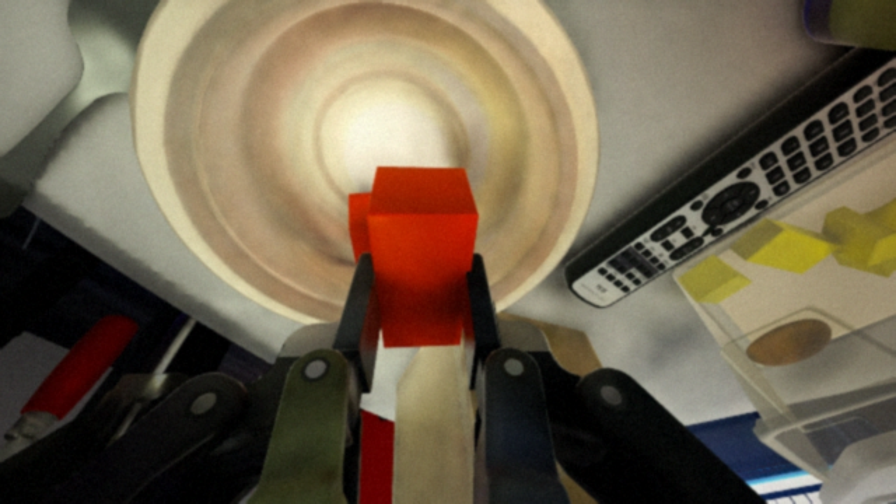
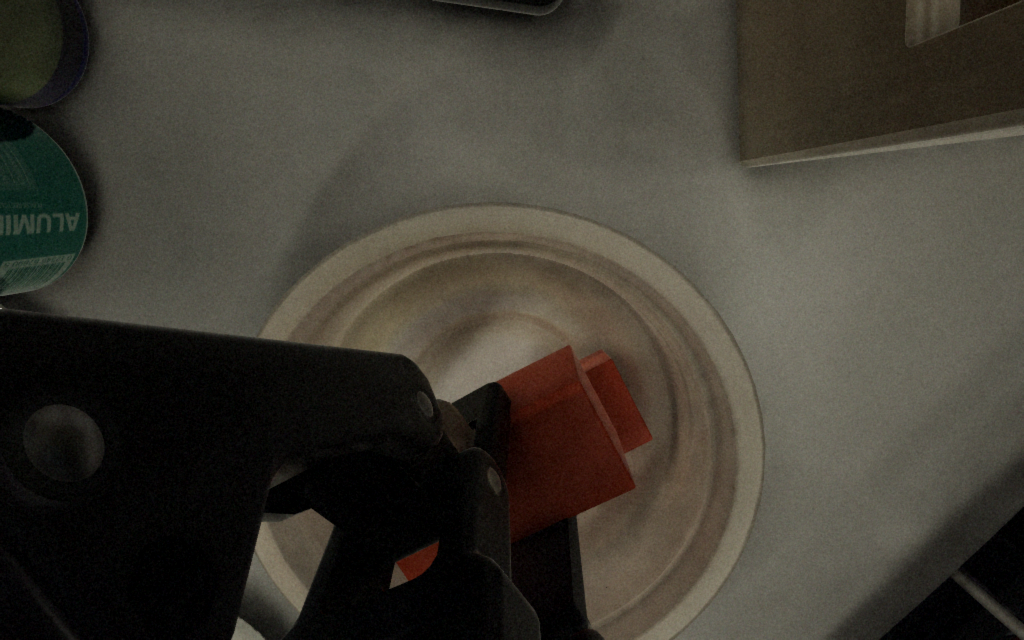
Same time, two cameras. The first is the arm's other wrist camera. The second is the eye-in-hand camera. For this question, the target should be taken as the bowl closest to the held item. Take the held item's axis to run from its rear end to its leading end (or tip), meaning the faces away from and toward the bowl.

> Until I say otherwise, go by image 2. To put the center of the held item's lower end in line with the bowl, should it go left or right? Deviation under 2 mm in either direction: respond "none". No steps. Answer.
none
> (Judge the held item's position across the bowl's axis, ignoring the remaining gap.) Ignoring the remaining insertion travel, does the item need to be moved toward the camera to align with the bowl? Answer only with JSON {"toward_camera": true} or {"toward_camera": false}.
{"toward_camera": false}
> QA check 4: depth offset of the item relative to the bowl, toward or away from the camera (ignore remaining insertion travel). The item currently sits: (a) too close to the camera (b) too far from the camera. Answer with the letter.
a
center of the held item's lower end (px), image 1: (421, 238)
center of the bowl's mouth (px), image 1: (392, 218)
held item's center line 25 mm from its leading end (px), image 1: (422, 284)
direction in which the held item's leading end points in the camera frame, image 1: [-0.09, -0.64, 0.77]
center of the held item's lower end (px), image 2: (498, 435)
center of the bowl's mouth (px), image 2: (492, 475)
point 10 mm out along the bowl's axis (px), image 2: (490, 493)
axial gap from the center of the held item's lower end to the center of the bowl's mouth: 2.0 mm
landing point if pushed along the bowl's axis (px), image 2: (499, 432)
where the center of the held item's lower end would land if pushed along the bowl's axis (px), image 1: (421, 235)
